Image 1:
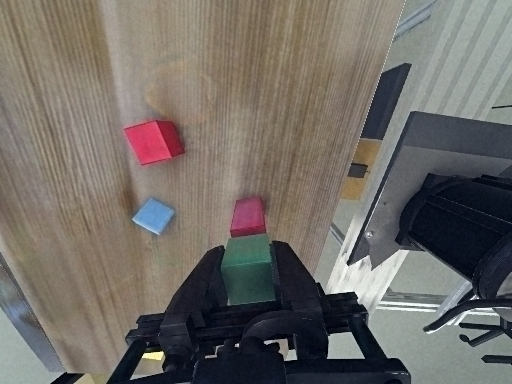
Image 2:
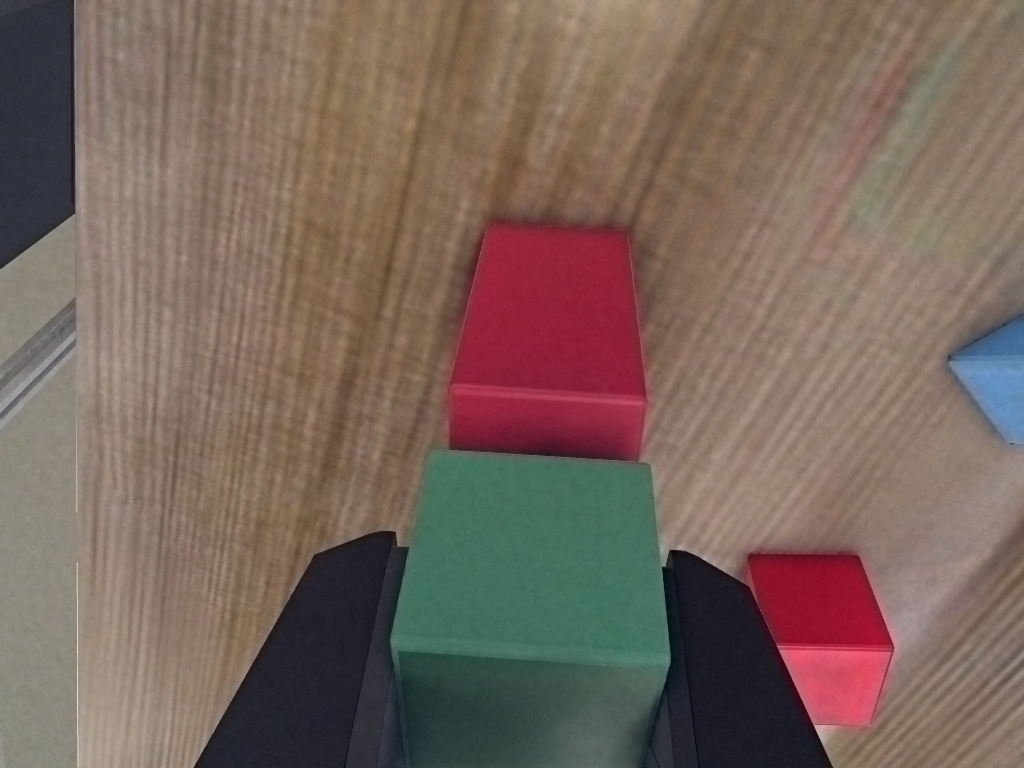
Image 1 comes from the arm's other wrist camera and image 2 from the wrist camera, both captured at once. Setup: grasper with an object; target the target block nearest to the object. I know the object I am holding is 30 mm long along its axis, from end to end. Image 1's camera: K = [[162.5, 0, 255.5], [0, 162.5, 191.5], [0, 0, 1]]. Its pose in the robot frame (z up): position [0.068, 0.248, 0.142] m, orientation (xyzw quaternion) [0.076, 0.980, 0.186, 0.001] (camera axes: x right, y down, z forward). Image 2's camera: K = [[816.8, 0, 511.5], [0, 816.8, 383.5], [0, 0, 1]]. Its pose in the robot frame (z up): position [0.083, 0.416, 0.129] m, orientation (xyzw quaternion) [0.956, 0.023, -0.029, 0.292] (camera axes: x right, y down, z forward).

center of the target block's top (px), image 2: (542, 471)
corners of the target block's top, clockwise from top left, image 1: (229, 231), (265, 225), (270, 254), (236, 259)
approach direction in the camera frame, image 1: [-0.03, -0.36, 0.93]
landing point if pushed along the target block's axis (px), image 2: (538, 475)
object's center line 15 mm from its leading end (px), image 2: (530, 616)
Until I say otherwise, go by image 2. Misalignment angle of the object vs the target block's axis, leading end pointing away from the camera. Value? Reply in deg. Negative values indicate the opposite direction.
-4.8
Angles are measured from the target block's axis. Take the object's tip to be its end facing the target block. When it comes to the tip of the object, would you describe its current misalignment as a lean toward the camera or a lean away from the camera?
Toward
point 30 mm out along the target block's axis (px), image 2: (533, 630)
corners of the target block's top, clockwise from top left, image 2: (445, 386), (650, 398), (628, 547), (449, 534)
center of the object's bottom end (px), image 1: (250, 251)
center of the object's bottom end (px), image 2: (535, 526)
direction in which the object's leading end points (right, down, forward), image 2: [0.06, -0.62, 0.78]
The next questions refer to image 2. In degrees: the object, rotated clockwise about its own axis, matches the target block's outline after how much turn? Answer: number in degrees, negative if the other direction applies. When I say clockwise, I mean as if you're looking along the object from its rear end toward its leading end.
-0.3
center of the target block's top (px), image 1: (250, 243)
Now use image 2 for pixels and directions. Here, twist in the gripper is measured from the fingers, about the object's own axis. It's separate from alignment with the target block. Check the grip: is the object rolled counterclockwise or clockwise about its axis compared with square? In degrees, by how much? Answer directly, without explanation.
0.5 degrees counterclockwise
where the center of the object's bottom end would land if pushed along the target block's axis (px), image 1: (250, 242)
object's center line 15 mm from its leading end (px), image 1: (250, 266)
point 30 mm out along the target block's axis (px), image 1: (250, 273)
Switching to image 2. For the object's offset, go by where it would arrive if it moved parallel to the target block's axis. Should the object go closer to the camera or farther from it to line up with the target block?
Closer
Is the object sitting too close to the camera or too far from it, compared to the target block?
Too far
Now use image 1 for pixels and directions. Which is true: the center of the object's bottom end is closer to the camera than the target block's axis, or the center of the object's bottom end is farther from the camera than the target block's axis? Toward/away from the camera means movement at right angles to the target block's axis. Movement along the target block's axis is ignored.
closer
